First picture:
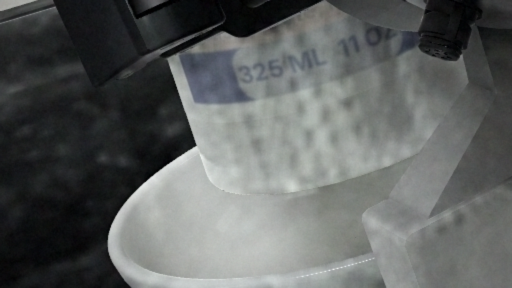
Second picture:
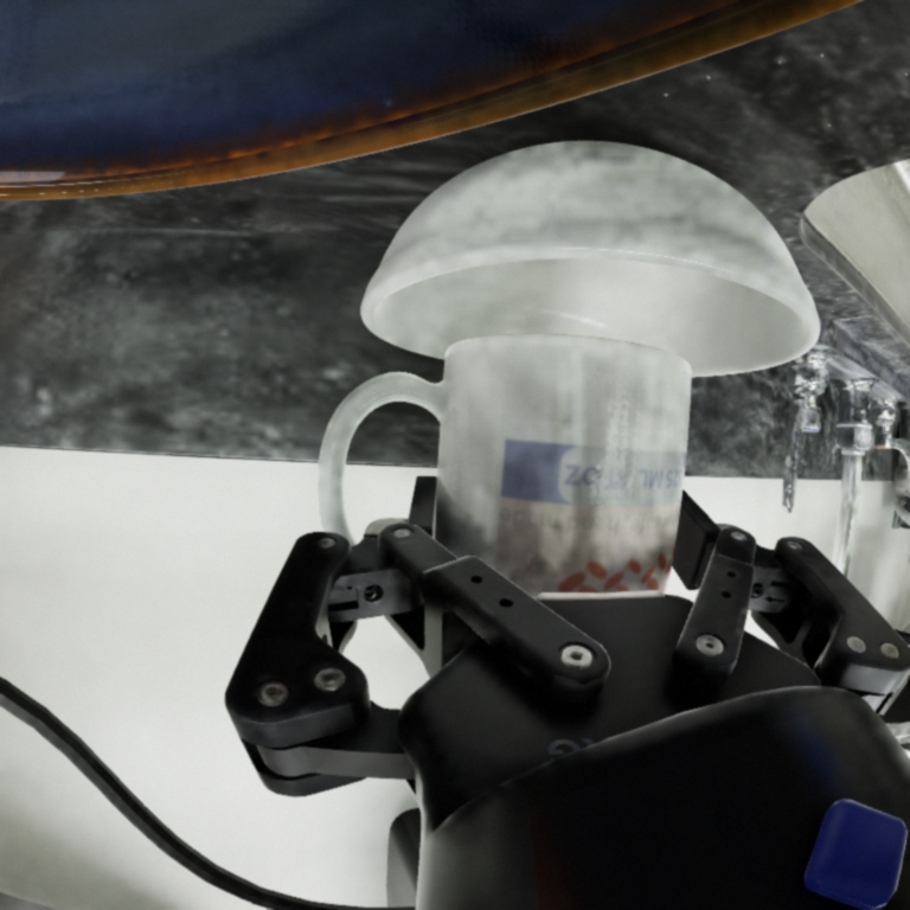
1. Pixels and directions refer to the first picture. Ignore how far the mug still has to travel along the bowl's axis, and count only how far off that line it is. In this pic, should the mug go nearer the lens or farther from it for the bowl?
Nearer
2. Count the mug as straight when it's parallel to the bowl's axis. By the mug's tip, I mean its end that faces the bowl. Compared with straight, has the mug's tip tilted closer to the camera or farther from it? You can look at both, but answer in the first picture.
Closer to the camera.
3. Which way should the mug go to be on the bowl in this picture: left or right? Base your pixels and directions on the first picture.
left
